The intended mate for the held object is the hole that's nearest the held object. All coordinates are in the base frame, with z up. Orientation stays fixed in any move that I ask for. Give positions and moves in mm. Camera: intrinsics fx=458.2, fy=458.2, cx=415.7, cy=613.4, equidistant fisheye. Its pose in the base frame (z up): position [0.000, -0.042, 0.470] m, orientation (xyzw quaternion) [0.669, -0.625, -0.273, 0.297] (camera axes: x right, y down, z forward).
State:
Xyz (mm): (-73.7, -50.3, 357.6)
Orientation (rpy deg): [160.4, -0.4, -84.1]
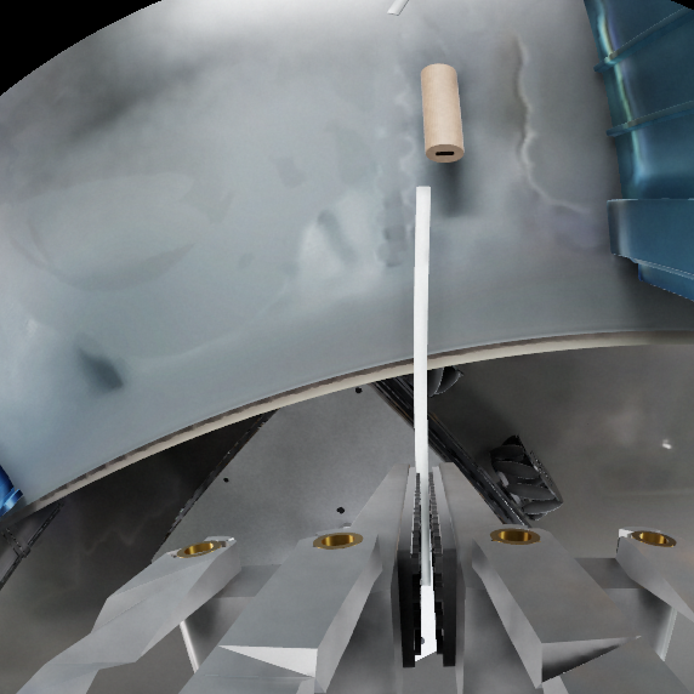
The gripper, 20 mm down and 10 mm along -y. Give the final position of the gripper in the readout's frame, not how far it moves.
(-73.7, -60.3, 337.6)
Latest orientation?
[160.4, -0.4, -84.1]
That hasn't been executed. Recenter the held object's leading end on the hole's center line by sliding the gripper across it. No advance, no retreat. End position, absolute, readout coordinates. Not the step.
(-75.0, -56.6, 353.5)
